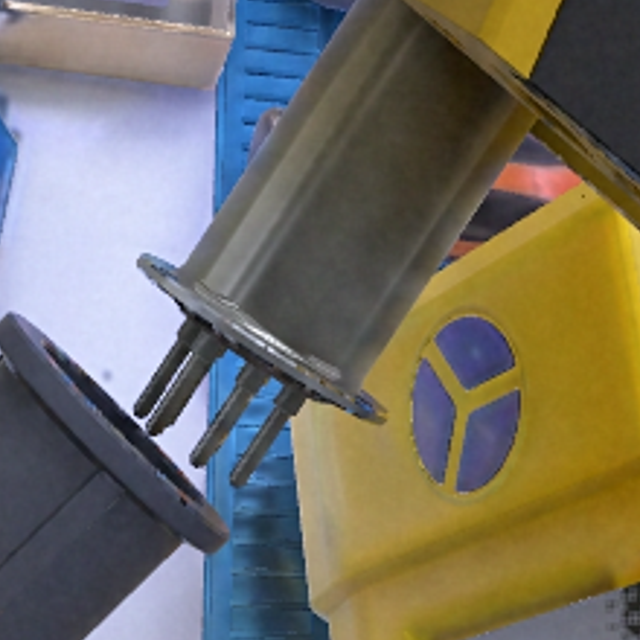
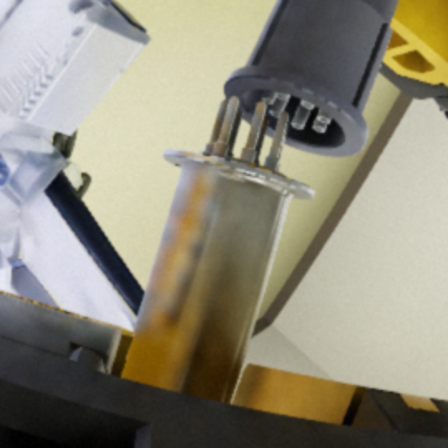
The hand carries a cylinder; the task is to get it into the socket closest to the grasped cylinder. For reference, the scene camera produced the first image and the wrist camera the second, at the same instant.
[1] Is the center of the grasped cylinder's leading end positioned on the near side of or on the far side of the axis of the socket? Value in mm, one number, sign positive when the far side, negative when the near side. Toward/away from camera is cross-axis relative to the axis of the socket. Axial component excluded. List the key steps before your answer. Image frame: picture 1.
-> Picture 1: leading end at (188, 451), socket at (122, 423)
Picture 2: leading end at (257, 107), socket at (292, 119)
Let g be the gap along the axis, d the offset away from picture 1's camera, and s the offset downward in picture 1
s ≈ 6.5 mm
In picture 1 it looks 2.7 mm out along the axis: 1.0 g + 0.07 d = 2.7
In picture 2 it looks -7.0 mm across the axis (right is positive): -0.93 d - 0.36 s = -7.0
Solving: g = 2.3 mm, d = 5.0 mm
Answer: 5.0

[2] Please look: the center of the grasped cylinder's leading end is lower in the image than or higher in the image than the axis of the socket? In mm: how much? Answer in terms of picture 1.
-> Lower, 6.5 mm

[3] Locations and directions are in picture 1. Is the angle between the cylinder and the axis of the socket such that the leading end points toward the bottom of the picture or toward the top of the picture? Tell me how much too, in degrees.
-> Down, 12°

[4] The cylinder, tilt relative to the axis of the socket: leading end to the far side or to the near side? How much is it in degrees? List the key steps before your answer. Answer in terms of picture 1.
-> If it were straight, the cylinder would be seen about 87° from end-on
It's seen about 81° from end-on
Its tail end leans 87 - 81 = 6° to the near side, so its leading end points to the far side
Answer: Far side, 6°
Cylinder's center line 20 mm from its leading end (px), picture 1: (301, 280)
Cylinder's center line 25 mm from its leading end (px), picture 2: (221, 236)
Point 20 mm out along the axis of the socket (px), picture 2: (250, 211)
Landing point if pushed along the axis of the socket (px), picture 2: (262, 97)
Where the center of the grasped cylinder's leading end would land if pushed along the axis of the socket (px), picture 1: (171, 468)

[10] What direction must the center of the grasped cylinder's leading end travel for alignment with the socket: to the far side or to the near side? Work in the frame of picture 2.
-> Far side

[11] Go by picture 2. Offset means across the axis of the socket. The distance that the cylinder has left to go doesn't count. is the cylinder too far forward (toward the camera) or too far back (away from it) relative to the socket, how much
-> too far forward, 4.0 mm
